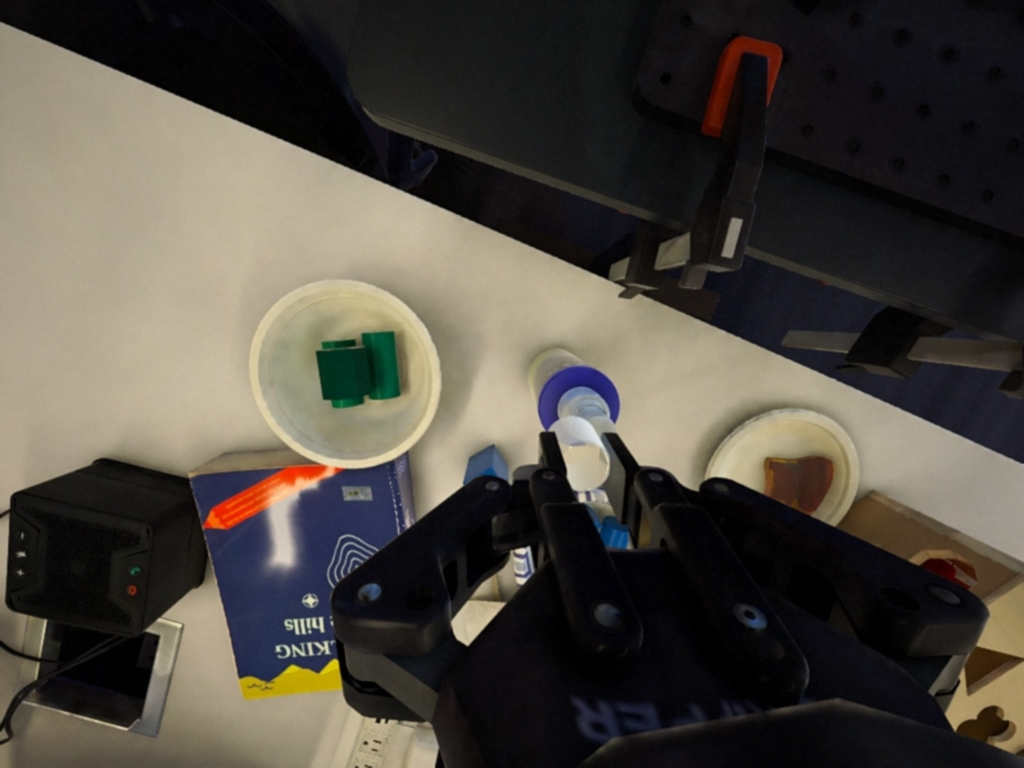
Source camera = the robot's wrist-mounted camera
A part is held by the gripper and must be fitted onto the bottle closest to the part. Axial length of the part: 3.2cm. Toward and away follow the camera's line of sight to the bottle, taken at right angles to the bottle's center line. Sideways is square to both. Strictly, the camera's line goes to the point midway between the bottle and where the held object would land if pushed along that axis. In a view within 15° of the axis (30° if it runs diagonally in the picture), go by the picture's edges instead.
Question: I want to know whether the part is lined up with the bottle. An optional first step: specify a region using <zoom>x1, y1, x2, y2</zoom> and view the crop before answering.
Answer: <zoom>460, 380, 630, 550</zoom>
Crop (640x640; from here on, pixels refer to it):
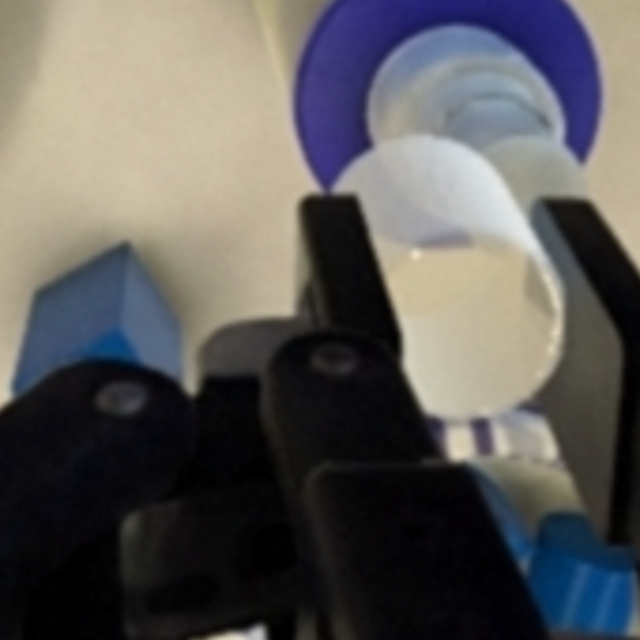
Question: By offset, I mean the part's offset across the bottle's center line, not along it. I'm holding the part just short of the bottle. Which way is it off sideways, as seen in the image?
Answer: Left.
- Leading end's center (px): (418, 229)
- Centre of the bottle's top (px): (523, 199)
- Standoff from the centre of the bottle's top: 0.47 cm
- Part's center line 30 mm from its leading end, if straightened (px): (463, 322)
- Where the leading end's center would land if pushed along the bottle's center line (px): (412, 217)
